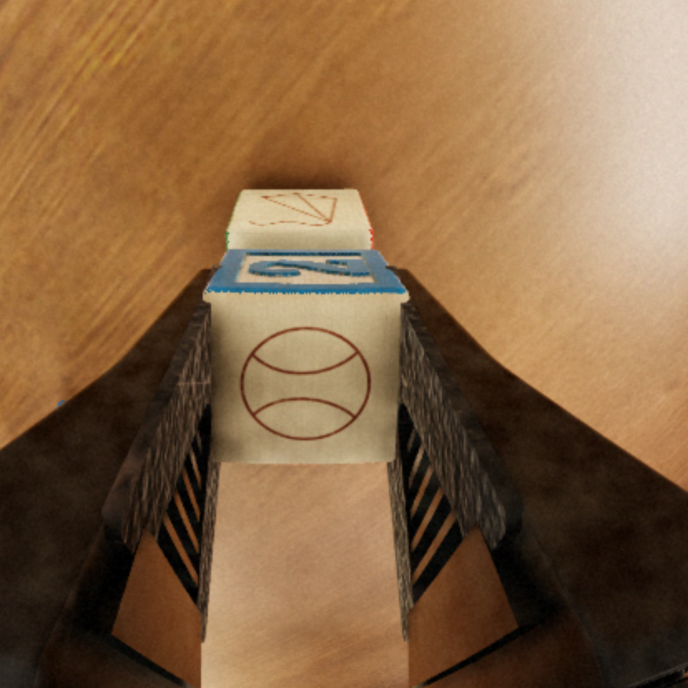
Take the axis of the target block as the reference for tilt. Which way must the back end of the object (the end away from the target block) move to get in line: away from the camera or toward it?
Away from the camera
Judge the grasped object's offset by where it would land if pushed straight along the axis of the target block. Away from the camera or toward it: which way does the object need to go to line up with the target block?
toward
